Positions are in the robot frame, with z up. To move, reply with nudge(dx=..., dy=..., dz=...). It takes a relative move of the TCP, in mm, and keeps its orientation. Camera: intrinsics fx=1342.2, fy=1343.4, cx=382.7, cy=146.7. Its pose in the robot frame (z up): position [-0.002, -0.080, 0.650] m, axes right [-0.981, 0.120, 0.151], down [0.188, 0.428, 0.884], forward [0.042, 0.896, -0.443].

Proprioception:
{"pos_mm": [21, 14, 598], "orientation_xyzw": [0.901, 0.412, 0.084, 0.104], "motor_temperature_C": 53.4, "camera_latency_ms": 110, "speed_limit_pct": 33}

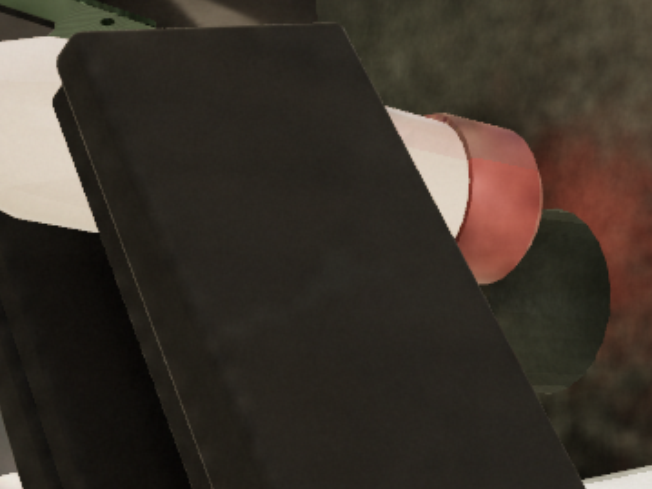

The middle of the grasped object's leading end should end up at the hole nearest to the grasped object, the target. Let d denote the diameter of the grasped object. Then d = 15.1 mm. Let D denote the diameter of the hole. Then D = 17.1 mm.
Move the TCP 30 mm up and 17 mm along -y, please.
nudge(dx=0, dy=-17, dz=30)
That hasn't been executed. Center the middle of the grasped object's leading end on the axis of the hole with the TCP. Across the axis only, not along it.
nudge(dx=1, dy=1, dz=9)
